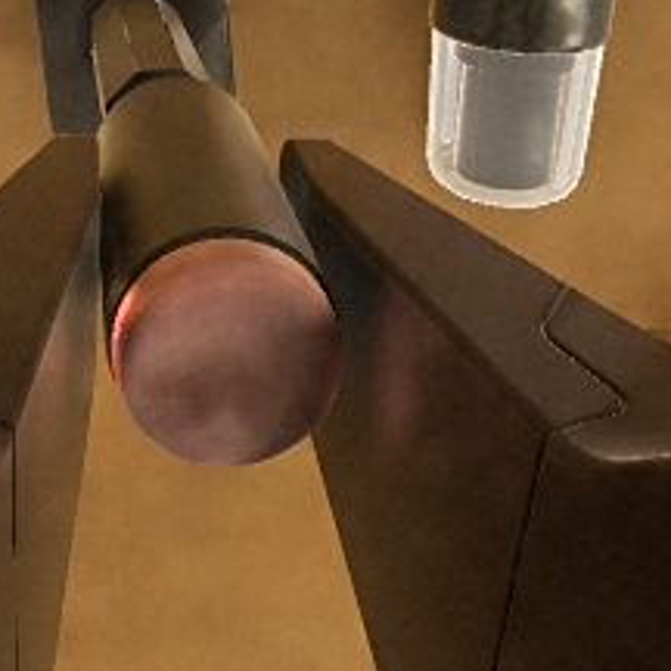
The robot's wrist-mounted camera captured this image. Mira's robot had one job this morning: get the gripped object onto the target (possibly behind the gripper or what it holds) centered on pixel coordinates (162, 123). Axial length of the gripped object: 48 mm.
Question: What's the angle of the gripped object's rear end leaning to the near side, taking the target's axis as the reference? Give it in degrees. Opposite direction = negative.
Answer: +3.4

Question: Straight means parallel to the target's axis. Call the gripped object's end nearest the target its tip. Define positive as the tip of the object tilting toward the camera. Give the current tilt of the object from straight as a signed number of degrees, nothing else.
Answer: -3.4

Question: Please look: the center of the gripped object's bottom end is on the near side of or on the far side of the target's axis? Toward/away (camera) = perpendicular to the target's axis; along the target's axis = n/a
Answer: far side

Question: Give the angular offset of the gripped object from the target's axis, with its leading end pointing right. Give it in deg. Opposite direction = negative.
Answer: +0.9

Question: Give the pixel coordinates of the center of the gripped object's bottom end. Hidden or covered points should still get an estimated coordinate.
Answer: [176, 157]

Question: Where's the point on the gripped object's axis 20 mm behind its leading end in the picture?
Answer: [193, 224]

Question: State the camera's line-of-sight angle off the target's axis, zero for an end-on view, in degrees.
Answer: 19.4

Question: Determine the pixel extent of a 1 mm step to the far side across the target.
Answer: 8.8

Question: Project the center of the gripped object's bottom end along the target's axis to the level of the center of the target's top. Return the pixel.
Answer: [171, 141]
